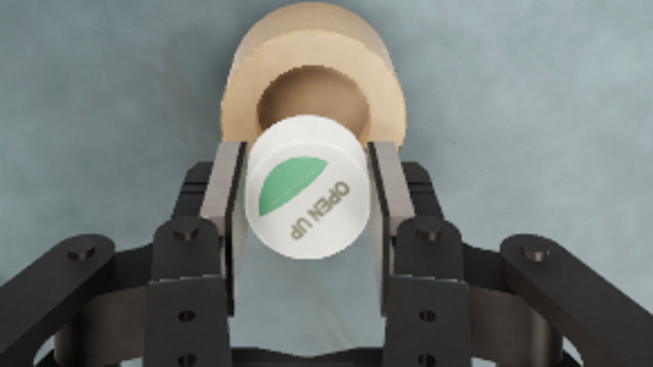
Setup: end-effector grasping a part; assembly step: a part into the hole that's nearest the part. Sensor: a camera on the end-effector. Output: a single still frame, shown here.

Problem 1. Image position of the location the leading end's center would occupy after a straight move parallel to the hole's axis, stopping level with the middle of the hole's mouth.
[307, 142]
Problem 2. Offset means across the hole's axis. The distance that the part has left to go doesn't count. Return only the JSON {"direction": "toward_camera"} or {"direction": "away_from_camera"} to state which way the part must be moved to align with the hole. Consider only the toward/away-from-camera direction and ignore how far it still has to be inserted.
{"direction": "toward_camera"}
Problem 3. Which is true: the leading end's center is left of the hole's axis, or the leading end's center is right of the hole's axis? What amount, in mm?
2 mm left
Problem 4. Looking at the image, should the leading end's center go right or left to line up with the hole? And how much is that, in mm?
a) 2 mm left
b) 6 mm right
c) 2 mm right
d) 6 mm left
c
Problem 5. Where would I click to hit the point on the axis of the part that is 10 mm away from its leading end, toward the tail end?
[307, 193]
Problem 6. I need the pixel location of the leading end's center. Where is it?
[307, 173]
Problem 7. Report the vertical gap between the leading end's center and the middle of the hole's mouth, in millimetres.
18
